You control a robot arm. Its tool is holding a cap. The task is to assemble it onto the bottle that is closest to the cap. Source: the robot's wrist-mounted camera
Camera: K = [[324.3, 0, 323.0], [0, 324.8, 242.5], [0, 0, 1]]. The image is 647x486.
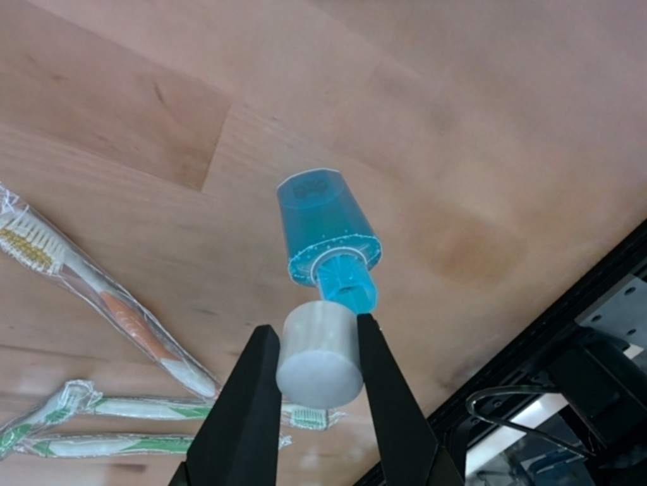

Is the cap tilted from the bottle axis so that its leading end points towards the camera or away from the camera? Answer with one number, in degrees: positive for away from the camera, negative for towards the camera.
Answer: +8

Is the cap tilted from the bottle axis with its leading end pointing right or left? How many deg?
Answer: Right, 11 degrees

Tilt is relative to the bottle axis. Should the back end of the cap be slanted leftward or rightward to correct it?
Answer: It should be slanted rightward.

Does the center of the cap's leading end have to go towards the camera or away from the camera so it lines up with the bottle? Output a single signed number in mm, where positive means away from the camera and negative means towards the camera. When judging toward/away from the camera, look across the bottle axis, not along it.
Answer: -0.1

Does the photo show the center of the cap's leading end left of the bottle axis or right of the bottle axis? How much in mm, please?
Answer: Left, 10.6 mm
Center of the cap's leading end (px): (322, 330)
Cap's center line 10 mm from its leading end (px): (321, 357)
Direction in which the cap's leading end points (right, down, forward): [0.04, -0.49, 0.87]
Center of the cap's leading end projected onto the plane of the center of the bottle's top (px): (318, 312)
